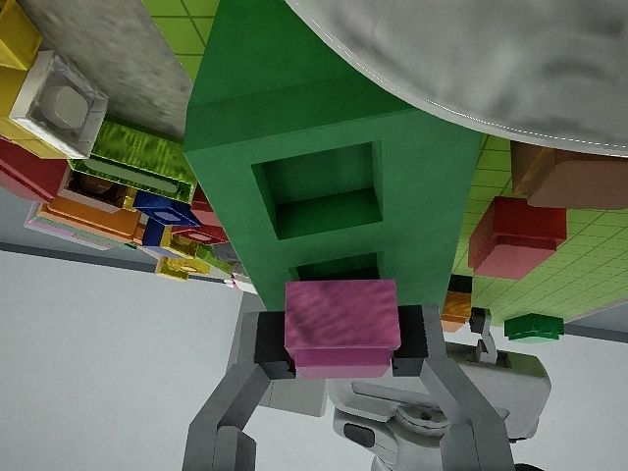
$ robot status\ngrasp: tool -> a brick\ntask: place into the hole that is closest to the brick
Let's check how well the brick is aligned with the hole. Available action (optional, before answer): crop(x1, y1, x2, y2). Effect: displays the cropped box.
crop(190, 190, 440, 440)
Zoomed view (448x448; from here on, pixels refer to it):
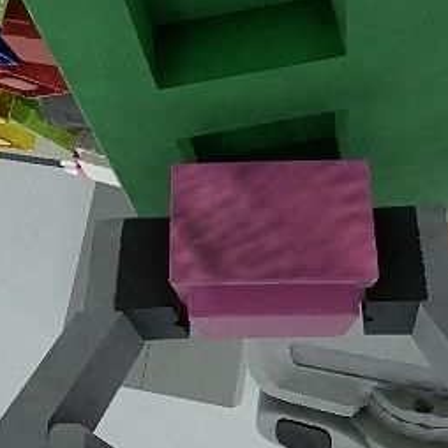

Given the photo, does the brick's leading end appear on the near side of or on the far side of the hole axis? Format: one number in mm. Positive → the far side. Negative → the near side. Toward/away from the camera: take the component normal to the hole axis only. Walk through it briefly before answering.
Leading end at [268, 190], hole at [269, 166]
Gap along the axis ≈ 11.8 mm
Pushed straight in, it lands at [258, 135]
Its miss has a component of 32.8 px to the near side
Scale that way ≈ 2.63 px/mm
Offset = 32.8 / 2.63 = 12.5 mm
Answer: -12.5

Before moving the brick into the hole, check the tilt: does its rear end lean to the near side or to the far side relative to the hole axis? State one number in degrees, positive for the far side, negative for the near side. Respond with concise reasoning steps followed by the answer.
If it were straight, the brick would be seen about 62° from end-on
It's seen about 73° from end-on
Its rear end leans 73 - 62 = 11° to the far side, so its leading end points to the near side
Answer: 11

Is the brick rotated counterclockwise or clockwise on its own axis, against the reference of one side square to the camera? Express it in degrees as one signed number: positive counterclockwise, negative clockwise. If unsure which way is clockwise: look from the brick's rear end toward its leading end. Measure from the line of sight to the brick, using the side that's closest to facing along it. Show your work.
Across its leading end, its midline runs from [180, 191] to [356, 188]
Square to the camera, that would run from [180, 192] to [356, 187]
So it's rolled about 1° clockwise
Answer: -1

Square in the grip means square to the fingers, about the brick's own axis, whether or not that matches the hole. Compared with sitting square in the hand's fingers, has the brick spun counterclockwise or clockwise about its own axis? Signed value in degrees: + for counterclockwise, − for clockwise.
-5

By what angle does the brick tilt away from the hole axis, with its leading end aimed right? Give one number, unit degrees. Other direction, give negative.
8

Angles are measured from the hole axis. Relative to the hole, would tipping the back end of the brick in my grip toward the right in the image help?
Yes

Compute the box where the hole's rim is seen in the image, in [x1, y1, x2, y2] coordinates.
[175, 108, 349, 215]

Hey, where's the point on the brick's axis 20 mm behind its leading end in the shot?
[272, 304]

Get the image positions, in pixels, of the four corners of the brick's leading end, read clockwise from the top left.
[171, 162], [368, 158], [347, 212], [187, 215]

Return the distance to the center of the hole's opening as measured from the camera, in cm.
15.6 cm

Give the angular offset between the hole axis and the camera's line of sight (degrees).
60°

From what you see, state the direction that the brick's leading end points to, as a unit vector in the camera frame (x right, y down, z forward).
[-0.01, -0.90, 0.43]

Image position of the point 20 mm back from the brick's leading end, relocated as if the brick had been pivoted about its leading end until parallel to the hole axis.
[287, 297]

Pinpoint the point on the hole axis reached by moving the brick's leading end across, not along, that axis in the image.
[278, 219]
